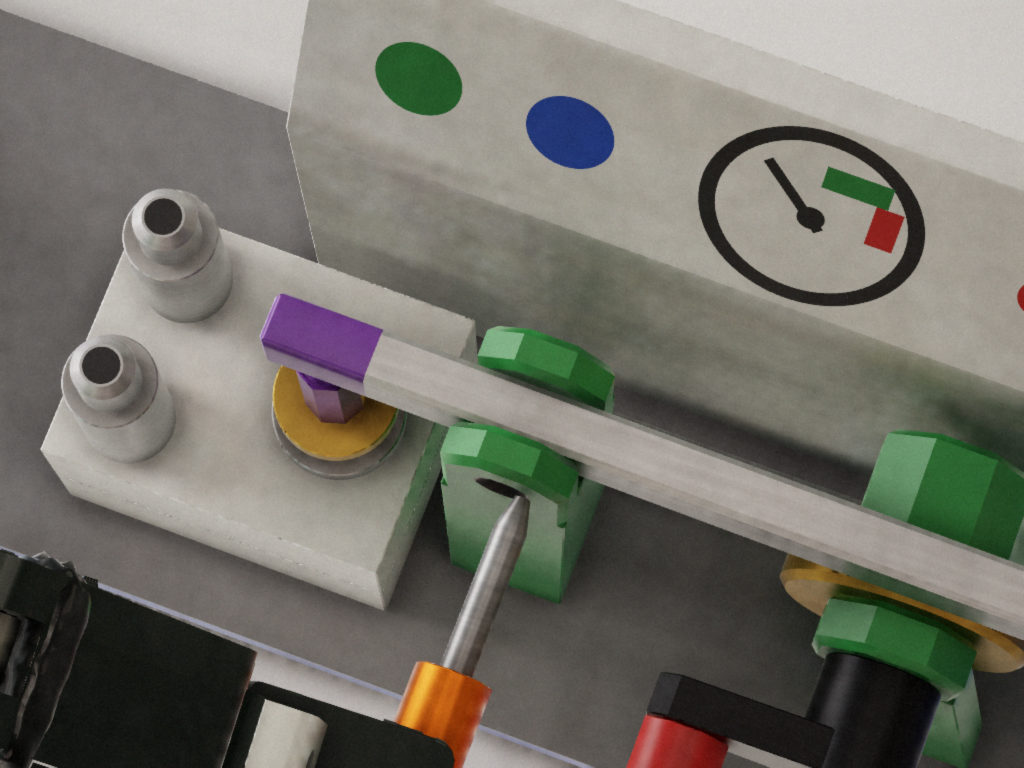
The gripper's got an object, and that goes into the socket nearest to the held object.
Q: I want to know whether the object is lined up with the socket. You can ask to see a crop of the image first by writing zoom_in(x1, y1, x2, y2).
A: zoom_in(420, 450, 610, 640)
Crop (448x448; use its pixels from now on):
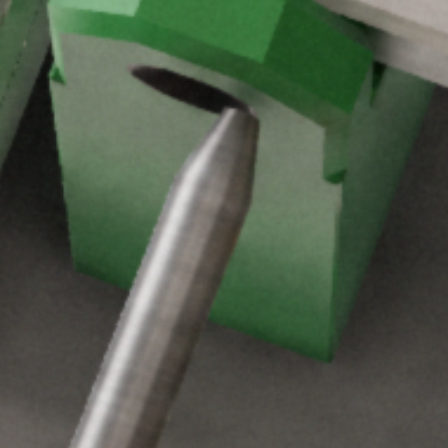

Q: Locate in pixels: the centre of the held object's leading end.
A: (242, 114)

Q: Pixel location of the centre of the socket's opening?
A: (192, 91)

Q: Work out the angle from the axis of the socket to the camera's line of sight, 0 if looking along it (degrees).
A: 79 deg

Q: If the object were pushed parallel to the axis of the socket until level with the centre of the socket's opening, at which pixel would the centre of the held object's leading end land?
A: (248, 100)

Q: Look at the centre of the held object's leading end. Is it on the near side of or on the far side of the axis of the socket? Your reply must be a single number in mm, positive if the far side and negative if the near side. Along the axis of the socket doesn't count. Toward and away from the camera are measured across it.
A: -4.9

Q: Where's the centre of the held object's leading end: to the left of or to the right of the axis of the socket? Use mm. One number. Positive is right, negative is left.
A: 4.1

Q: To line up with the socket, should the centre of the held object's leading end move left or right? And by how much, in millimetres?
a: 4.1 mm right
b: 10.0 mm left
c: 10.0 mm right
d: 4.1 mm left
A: d
